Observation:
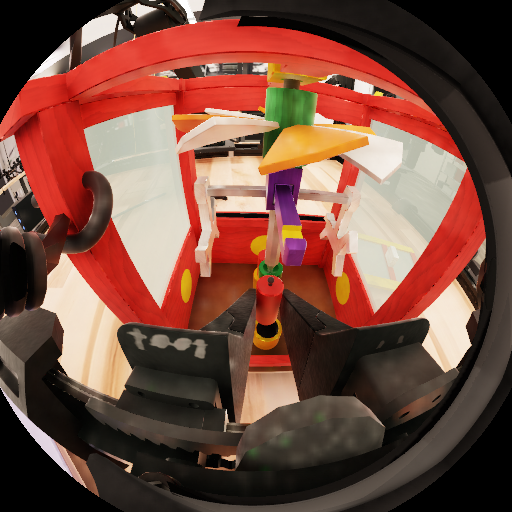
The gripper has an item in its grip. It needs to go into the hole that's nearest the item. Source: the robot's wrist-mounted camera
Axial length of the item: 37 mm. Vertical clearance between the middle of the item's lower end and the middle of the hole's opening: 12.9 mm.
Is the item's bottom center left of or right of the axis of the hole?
Left
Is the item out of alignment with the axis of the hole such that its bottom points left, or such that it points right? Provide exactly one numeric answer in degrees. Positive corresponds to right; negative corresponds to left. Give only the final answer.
0.6
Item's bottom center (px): [265, 315]
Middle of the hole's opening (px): [267, 327]
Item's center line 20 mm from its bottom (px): [268, 298]
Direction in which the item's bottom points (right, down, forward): [-0.03, 0.73, 0.68]
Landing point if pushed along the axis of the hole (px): [264, 324]
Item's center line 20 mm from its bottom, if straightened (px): [268, 299]
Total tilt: 1.7°
